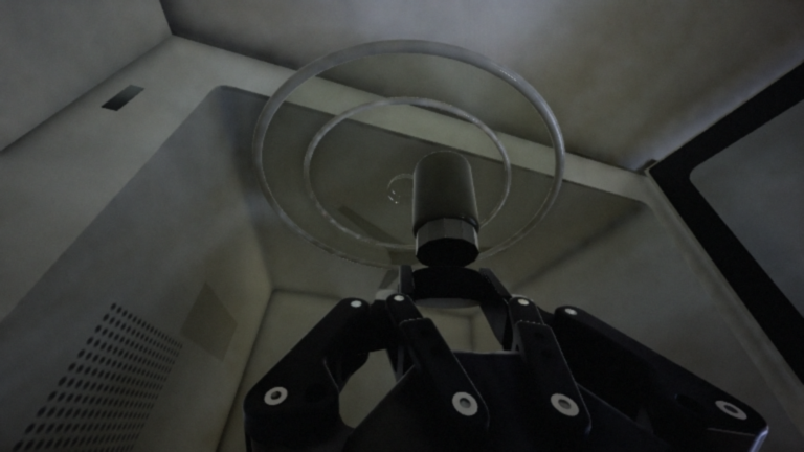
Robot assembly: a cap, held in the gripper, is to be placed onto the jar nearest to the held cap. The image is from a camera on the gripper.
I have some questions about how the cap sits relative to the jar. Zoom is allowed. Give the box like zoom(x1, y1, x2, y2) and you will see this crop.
zoom(400, 240, 520, 360)
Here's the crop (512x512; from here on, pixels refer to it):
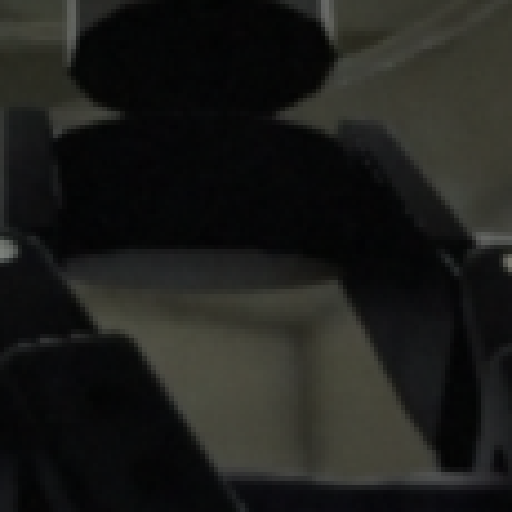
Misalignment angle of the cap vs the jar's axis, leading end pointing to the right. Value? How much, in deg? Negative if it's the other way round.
1.5
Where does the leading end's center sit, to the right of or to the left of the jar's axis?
left
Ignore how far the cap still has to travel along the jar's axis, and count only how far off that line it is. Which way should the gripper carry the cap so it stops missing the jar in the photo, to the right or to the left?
It should carry it to the right.
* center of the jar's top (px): (201, 65)
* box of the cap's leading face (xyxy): [41, 107, 347, 183]
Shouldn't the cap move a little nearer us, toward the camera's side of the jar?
Yes
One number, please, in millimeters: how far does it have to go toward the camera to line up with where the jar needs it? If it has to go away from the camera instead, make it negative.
+9.9 mm
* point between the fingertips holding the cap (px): (183, 183)
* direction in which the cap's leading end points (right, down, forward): [0.03, -0.91, 0.41]
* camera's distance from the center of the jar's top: 16.4 cm
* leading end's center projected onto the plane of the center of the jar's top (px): (188, 100)
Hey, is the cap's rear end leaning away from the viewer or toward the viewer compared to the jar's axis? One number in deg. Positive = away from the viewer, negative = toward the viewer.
12.4
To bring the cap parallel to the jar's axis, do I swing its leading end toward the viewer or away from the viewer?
away
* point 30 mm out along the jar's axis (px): (214, 275)
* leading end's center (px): (190, 149)
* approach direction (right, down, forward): [0.04, -0.80, 0.60]
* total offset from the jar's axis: 10.2 mm
